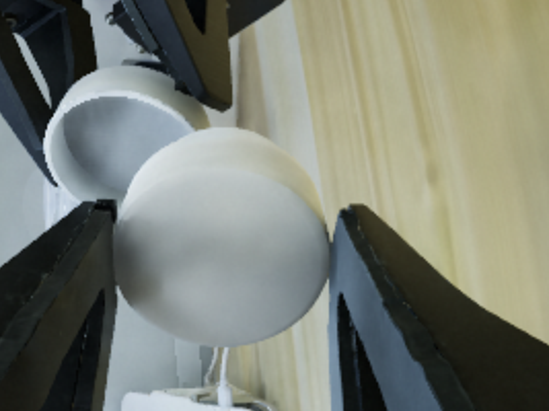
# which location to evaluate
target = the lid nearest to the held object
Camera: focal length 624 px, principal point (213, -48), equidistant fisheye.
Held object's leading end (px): (224, 199)
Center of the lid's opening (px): (124, 162)
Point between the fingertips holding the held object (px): (223, 236)
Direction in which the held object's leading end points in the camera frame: [0.05, -0.06, 1.00]
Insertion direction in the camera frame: [0.08, -0.30, 0.95]
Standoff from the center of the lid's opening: 8.1 mm
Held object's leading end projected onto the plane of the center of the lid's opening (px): (227, 173)
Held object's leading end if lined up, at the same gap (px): (116, 188)
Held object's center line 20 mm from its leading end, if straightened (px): (216, 276)

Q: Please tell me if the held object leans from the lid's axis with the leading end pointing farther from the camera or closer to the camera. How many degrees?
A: Farther, 14°
